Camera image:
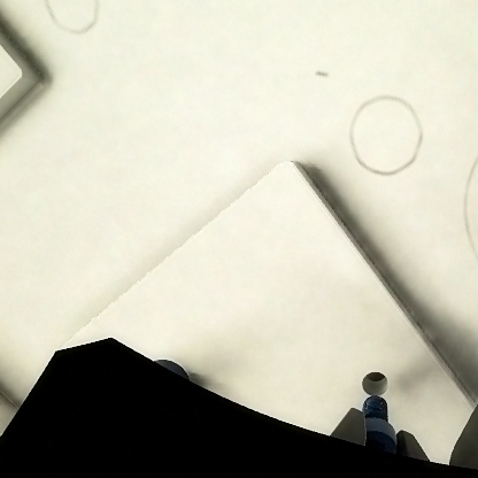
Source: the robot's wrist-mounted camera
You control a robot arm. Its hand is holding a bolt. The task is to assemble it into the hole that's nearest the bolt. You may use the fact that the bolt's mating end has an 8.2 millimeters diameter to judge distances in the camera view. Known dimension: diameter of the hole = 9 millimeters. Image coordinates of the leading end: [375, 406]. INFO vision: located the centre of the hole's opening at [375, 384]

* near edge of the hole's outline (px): [375, 372]
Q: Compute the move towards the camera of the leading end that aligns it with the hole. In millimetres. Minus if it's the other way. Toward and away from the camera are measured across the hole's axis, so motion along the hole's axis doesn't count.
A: 3.4
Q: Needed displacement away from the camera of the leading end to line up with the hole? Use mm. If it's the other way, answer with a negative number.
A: -3.4
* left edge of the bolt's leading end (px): [362, 405]
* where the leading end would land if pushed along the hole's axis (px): [375, 393]
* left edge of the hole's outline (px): [362, 384]
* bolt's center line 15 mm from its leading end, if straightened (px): [375, 427]
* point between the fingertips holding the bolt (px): [368, 432]
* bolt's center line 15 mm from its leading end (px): [374, 428]
